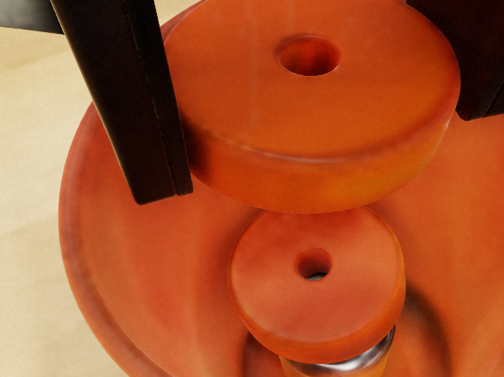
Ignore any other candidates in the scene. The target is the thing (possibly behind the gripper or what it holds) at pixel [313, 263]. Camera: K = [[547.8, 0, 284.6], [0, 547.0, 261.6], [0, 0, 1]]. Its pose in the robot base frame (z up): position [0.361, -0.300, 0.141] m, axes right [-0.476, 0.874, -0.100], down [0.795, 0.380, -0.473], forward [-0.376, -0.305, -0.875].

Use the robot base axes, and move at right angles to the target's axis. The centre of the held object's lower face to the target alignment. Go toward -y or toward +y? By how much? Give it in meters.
-y, 0.001 m
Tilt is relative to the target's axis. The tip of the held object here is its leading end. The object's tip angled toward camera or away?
toward
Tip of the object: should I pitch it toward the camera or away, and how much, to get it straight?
Away, 6°
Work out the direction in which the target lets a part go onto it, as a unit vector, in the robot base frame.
[0.00, 0.00, -1.00]
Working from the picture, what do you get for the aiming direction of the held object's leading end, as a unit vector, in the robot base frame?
[0.14, -0.03, -0.99]
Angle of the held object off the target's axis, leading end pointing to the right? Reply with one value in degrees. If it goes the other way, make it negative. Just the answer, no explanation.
-6
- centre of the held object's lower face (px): (303, 114)
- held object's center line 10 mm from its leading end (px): (304, 50)
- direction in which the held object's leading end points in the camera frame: [0.01, 0.57, 0.82]
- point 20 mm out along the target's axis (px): (307, 210)
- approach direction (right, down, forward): [0.10, 0.47, 0.88]
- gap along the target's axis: 0.044 m
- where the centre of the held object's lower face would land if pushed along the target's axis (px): (318, 264)
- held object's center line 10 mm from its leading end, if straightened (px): (297, 56)
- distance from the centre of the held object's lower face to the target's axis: 0.001 m
